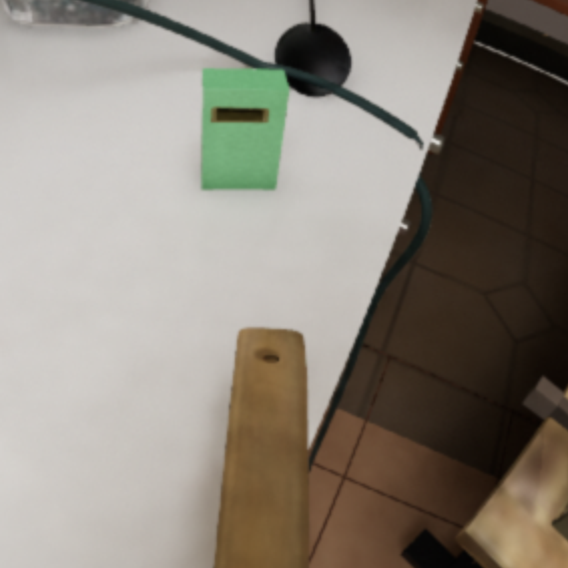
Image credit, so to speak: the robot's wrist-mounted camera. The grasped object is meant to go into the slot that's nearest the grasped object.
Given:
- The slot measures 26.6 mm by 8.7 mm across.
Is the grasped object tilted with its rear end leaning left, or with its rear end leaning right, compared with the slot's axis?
left
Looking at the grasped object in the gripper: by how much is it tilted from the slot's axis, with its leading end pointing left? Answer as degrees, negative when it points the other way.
-4
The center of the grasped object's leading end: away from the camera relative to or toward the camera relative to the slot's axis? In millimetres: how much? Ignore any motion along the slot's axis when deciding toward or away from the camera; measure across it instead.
toward, 3.5 mm
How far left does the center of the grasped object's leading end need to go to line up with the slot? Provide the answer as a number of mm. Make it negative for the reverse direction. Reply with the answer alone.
0.7
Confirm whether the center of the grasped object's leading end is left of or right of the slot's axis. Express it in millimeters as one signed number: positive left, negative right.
-0.7
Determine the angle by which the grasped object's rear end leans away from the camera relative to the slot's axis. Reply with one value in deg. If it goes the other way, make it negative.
-27
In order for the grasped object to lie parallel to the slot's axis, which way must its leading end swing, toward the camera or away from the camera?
toward
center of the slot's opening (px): [240, 114]
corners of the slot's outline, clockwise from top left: [216, 108], [264, 109], [263, 121], [216, 121]
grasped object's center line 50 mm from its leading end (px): [268, 414]
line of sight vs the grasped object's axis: 29°
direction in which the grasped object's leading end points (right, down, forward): [0.09, -0.55, 0.83]
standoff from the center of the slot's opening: 153.4 mm
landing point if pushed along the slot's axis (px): [240, 109]
